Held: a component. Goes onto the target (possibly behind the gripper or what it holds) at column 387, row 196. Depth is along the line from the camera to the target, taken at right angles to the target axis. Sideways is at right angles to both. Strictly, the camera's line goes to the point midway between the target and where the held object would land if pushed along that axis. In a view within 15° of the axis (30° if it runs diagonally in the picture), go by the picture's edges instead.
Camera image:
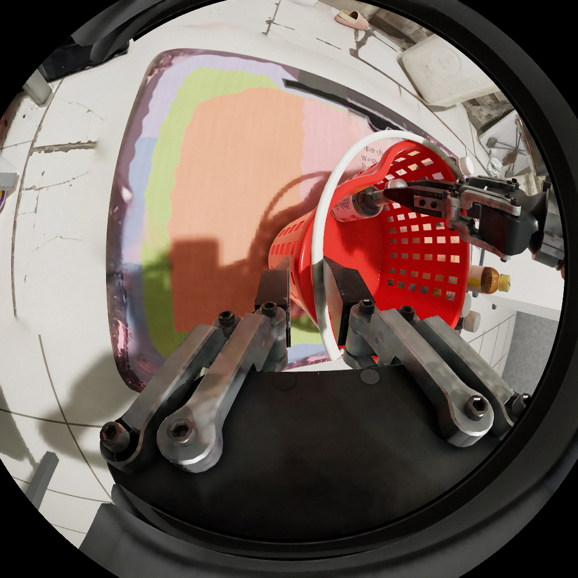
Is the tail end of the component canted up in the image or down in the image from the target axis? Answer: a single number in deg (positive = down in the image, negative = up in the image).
-0.9
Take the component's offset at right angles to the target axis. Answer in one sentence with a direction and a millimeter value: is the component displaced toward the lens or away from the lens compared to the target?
It is displaced 3 mm away from the lens.
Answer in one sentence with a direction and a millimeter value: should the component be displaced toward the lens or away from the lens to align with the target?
It should be displaced 3 mm toward the lens.
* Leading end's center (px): [390, 192]
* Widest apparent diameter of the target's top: 15 px
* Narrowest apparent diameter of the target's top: 10 px
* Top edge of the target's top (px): [385, 188]
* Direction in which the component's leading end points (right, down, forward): [-0.48, -0.07, 0.87]
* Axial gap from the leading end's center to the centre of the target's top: 2 mm
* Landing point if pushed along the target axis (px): [389, 192]
